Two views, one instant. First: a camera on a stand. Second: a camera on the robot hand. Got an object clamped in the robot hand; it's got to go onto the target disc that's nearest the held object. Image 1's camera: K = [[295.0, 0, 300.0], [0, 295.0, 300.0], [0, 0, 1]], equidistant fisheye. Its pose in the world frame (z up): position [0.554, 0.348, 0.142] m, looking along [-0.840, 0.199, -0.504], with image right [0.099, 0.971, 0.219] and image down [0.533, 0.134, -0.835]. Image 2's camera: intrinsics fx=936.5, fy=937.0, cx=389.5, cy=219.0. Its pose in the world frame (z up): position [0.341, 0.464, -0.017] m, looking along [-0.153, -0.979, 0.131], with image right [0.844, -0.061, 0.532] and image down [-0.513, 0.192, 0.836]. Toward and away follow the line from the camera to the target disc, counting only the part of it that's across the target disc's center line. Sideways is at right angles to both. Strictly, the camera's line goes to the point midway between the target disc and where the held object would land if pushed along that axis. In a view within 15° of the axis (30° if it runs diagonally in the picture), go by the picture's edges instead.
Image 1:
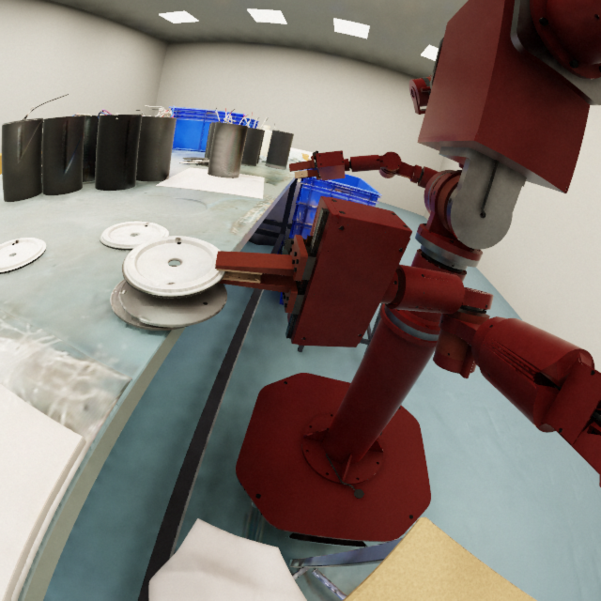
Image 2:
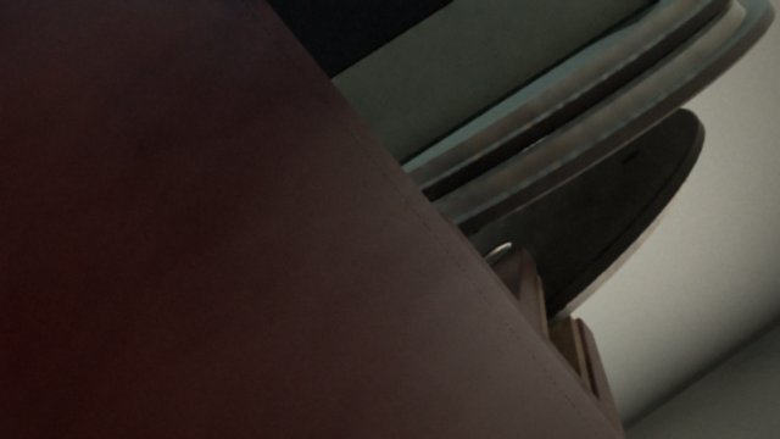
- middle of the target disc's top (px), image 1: (173, 290)
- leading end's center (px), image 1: (174, 264)
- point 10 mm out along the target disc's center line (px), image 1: (173, 279)
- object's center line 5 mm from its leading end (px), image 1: (174, 259)
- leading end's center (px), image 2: (488, 259)
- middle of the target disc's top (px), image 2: (532, 148)
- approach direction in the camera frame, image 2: [-0.53, -0.84, -0.13]
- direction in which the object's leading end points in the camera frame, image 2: [-0.63, -0.77, -0.12]
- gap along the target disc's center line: 15 mm
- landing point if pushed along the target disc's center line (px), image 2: (448, 195)
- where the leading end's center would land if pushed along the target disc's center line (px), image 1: (174, 279)
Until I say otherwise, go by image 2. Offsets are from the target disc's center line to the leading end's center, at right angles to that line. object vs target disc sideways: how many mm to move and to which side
18 mm, right
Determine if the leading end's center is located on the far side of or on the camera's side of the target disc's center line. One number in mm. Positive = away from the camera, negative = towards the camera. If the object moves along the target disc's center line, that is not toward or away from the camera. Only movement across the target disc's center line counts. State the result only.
5
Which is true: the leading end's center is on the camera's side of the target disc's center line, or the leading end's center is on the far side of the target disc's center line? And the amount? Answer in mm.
far side, 5 mm
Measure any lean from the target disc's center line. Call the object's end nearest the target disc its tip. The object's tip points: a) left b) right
a
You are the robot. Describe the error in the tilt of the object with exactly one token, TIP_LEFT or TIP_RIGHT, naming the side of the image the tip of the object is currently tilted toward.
TIP_LEFT
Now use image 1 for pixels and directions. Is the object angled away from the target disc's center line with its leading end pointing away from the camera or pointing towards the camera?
away
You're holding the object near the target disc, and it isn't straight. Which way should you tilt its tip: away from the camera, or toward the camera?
toward
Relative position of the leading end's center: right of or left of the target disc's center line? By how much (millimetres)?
right, 1 mm
